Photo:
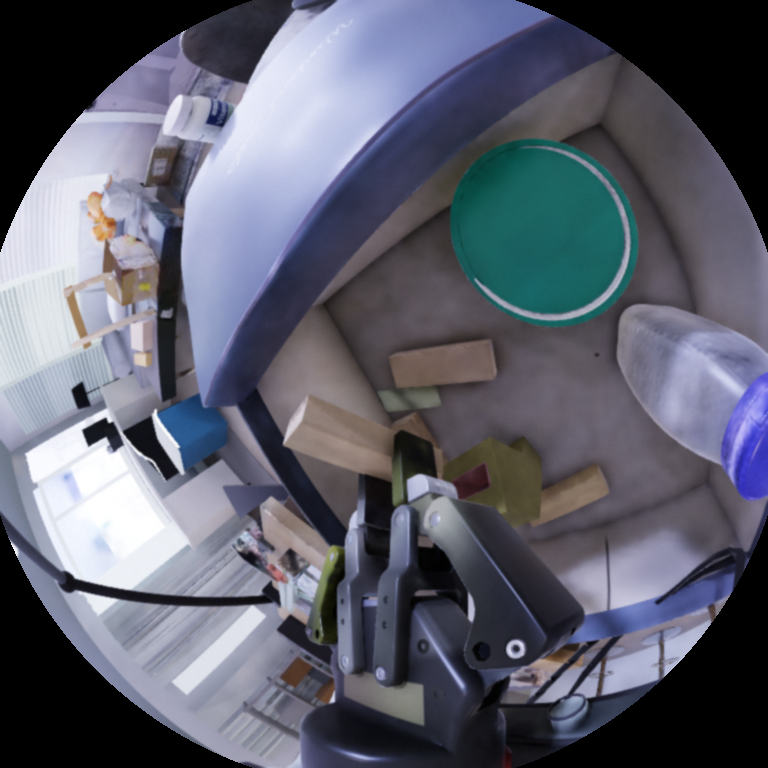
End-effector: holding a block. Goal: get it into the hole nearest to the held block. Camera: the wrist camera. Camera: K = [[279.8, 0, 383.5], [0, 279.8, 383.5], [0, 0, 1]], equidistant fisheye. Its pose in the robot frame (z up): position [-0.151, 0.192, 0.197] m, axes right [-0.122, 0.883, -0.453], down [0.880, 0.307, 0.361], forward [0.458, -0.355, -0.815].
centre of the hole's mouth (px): (470,483)
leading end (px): (426,470)
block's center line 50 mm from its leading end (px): (345,441)
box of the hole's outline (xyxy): [453, 462, 489, 502]
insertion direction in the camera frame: [0.82, 0.41, 0.41]
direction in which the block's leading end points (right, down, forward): [0.83, 0.41, 0.39]
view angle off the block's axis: 52.1°
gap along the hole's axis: 31.7 mm
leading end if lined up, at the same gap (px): (432,471)
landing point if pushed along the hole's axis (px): (464,482)

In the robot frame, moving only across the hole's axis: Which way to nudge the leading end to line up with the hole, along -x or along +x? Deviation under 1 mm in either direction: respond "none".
-x

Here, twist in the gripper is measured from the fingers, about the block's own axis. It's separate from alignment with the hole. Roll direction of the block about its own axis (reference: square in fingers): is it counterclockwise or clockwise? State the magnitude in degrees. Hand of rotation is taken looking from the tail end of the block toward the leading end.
clockwise, 5.6°

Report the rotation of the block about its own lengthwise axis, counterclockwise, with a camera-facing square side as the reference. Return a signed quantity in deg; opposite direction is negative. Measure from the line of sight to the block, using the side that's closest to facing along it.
32.2

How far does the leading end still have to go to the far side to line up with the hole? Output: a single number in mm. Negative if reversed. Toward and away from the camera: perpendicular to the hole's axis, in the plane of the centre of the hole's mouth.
-4.9

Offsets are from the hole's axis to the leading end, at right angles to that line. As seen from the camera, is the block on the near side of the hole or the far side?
far

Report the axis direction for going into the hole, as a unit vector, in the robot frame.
[0.45, 0.70, -0.55]

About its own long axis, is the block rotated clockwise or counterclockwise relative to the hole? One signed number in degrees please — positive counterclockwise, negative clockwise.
-3.7

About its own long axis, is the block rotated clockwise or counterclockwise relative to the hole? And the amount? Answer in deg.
clockwise, 3.7°
